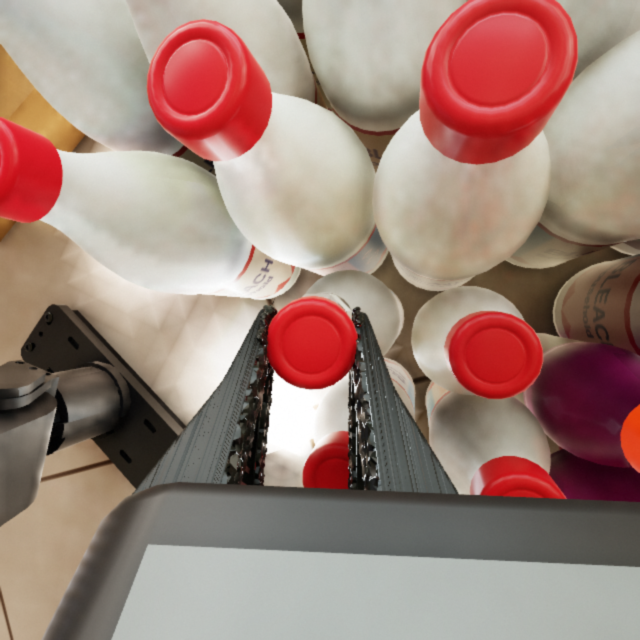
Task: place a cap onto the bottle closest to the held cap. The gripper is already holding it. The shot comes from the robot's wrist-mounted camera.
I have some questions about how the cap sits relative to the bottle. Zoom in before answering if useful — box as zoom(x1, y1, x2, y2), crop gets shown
zoom(230, 260, 370, 400)
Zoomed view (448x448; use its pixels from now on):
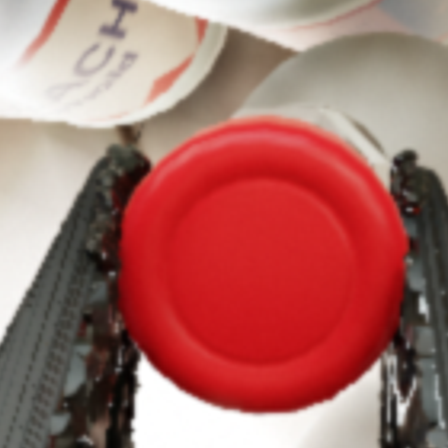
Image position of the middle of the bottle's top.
[279, 204]
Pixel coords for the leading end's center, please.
[264, 252]
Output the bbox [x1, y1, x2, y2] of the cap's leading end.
[127, 114, 402, 387]
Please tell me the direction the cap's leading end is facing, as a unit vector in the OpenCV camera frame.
[0.00, -0.09, 1.00]
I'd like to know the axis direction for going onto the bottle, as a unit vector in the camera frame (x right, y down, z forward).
[0.25, -0.02, 0.97]
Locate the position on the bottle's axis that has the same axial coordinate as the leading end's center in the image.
[252, 207]
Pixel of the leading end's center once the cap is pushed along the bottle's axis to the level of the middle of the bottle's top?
[290, 245]
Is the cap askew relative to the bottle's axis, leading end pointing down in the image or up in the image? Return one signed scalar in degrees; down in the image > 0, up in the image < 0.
-6
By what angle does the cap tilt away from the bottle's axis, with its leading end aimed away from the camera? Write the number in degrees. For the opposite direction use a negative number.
13
